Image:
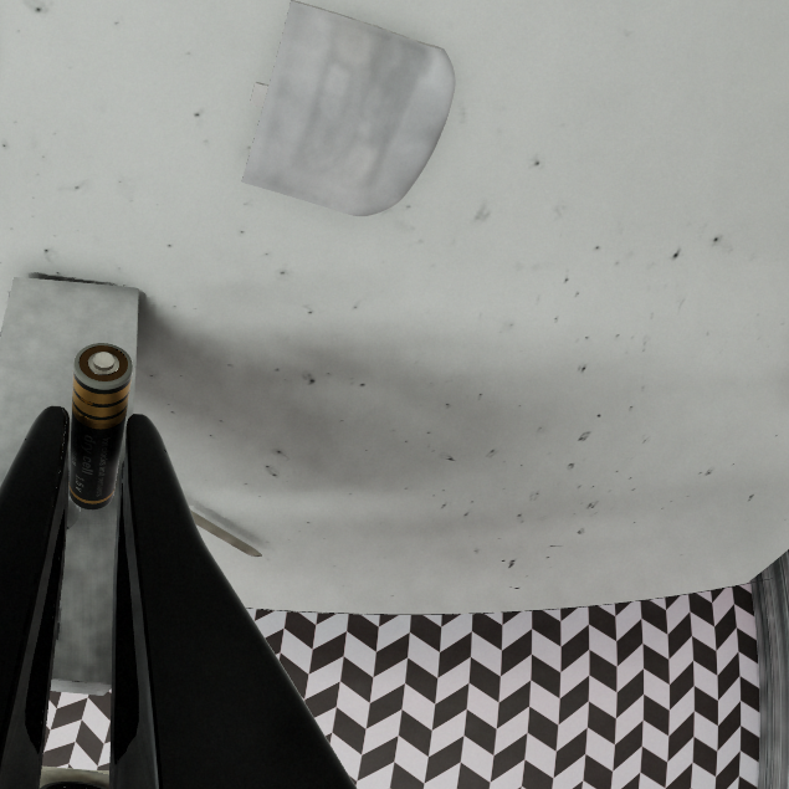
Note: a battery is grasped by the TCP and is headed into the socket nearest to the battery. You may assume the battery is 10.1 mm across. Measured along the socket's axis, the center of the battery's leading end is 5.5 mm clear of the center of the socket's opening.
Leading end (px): [91, 492]
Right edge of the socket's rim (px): [80, 510]
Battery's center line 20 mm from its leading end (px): [96, 441]
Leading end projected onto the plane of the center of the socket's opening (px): [90, 502]
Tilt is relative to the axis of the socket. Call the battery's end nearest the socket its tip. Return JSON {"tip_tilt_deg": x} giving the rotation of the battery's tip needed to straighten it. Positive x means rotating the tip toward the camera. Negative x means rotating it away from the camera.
{"tip_tilt_deg": -8}
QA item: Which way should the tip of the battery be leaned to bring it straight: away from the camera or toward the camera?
The tip should be leaned 8° away from the camera.
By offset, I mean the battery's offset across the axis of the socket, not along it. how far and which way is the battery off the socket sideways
8.2 mm right
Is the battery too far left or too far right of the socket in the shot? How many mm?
Right, 8.2 mm
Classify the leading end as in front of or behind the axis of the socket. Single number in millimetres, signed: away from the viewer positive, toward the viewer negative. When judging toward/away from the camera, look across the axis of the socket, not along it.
2.2
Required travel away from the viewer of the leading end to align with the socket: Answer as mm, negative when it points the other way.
-2.2
